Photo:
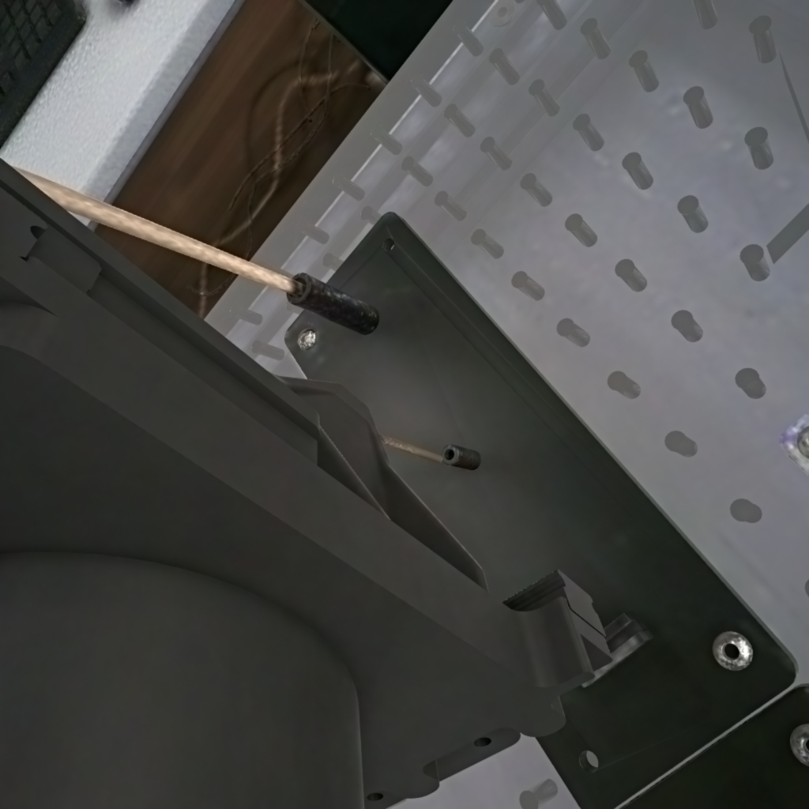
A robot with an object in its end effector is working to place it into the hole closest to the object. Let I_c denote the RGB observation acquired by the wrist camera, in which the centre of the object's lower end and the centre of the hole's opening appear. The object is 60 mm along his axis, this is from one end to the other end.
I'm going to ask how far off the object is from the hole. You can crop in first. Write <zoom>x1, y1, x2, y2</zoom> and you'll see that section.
<zoom>360, 410, 460, 510</zoom>
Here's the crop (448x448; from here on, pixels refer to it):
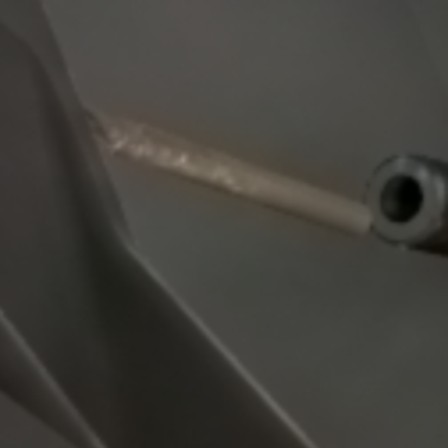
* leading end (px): [358, 220]
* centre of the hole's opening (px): [401, 199]
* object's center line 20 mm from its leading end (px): [201, 165]
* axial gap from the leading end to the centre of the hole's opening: 5.4 mm
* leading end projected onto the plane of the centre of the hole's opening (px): [400, 230]
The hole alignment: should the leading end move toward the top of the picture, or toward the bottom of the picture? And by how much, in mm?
2.1 mm up
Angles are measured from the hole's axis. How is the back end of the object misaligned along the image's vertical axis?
Tilted up
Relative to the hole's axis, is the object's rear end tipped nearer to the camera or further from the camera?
nearer
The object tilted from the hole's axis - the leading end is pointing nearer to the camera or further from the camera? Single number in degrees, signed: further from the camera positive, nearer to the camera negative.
2
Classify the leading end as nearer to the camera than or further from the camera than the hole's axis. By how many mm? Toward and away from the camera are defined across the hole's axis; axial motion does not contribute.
0.5 mm nearer
